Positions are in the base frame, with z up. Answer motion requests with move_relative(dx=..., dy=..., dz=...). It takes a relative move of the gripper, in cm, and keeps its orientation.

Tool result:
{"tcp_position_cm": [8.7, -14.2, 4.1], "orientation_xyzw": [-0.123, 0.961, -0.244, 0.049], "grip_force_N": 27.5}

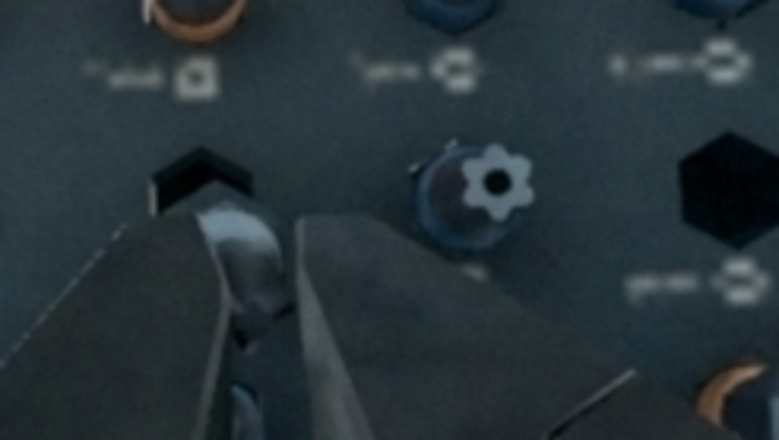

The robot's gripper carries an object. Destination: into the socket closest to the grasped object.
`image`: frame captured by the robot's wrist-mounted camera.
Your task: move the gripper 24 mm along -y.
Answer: move_relative(dx=0.0, dy=-2.4, dz=0.0)
